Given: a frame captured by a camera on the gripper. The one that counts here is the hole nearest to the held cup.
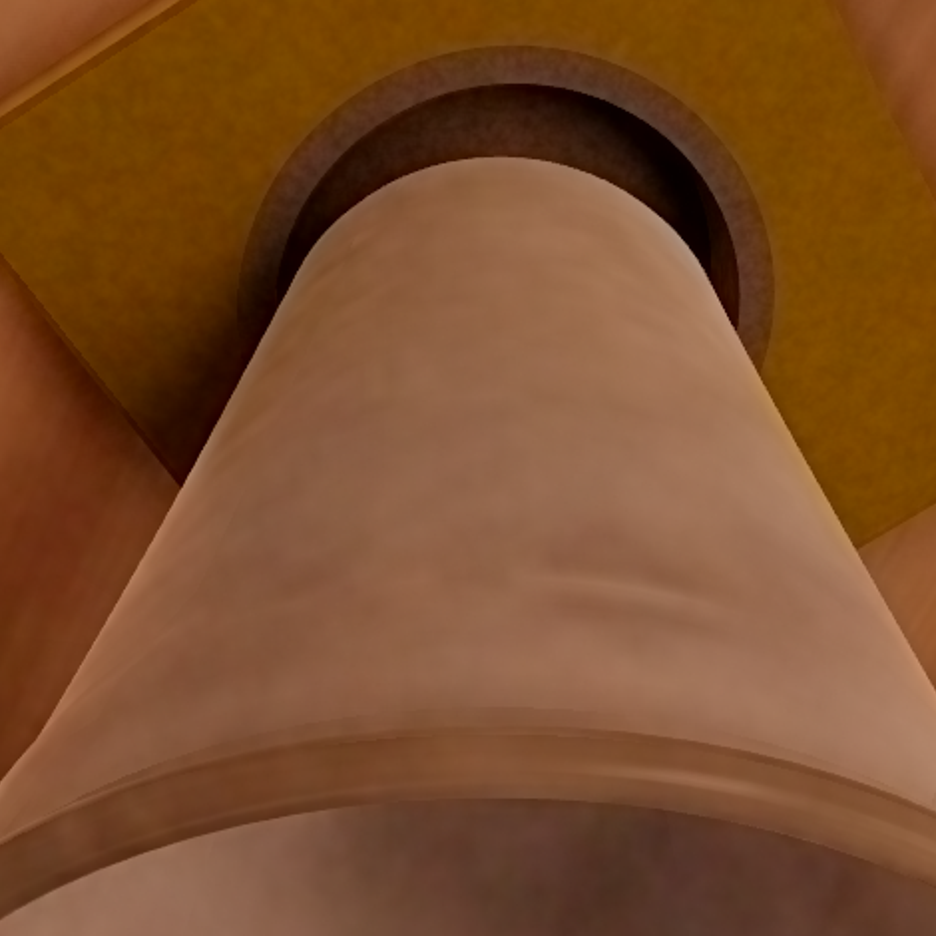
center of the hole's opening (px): (511, 316)
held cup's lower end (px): (502, 351)
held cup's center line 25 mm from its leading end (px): (501, 455)
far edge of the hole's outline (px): (578, 512)
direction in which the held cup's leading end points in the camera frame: [-0.01, -0.54, 0.84]
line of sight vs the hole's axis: 21°
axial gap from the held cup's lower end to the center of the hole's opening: 16.0 mm
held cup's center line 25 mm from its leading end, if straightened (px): (525, 422)
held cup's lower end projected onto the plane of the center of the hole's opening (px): (489, 313)
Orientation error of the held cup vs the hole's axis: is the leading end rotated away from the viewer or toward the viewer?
toward
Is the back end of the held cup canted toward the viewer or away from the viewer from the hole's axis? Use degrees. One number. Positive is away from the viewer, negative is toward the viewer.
8
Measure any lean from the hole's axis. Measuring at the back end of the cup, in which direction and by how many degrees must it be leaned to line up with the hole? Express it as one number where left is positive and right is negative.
-10°
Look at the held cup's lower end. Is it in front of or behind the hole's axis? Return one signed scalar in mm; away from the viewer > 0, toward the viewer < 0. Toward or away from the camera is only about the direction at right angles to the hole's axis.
-1.6
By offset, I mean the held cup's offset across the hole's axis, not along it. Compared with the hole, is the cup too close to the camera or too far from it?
Too close
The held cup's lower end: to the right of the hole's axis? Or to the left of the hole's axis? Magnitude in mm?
2.9 mm left
